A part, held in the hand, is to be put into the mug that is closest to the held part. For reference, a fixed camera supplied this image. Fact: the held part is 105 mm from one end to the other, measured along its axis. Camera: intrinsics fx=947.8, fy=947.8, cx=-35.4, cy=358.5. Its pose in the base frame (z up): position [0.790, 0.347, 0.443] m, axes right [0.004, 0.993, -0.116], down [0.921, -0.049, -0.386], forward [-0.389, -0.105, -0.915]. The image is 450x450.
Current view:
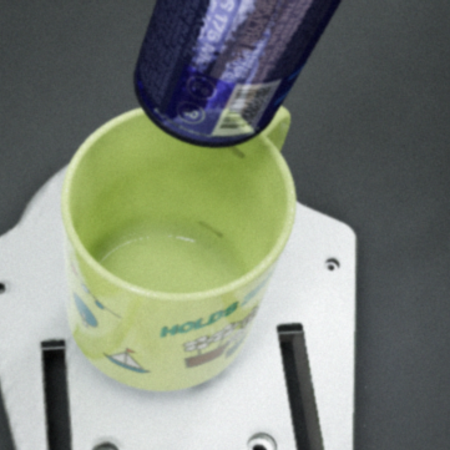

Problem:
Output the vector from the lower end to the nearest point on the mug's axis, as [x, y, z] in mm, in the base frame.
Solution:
[26.5, -9.9, 0.0]
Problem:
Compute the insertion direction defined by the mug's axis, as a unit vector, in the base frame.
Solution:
[0.00, 0.00, -1.00]
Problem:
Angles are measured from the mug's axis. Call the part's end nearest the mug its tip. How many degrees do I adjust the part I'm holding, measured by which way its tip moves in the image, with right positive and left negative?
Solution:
10°
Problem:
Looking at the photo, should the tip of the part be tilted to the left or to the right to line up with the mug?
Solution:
To the right.
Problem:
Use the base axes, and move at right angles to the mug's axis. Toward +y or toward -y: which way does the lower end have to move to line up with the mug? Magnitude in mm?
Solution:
-y, 9.9 mm
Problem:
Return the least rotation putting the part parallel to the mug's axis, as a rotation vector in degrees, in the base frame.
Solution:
[10, -1, 0]
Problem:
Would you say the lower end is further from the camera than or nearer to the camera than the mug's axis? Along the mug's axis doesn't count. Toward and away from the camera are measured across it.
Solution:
Further
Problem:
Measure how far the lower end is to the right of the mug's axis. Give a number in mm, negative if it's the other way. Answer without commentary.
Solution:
3.5
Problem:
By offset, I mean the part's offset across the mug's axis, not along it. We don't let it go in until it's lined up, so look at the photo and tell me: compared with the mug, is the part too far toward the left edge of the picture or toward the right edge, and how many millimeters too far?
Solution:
Toward the right edge, 3.5 mm
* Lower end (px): (205, 87)
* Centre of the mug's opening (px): (177, 196)
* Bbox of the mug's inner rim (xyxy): [68, 107, 287, 291]
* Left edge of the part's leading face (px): (133, 70)
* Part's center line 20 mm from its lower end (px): (222, 48)
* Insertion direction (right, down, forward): [0.12, 0.39, 0.92]
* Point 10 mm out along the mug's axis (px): (179, 181)
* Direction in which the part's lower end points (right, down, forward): [-0.05, 0.38, 0.92]
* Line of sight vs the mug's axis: 33 degrees
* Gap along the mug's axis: 28.2 mm
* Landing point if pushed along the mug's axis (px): (197, 135)
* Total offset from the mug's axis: 28.2 mm
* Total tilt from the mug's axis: 10 degrees
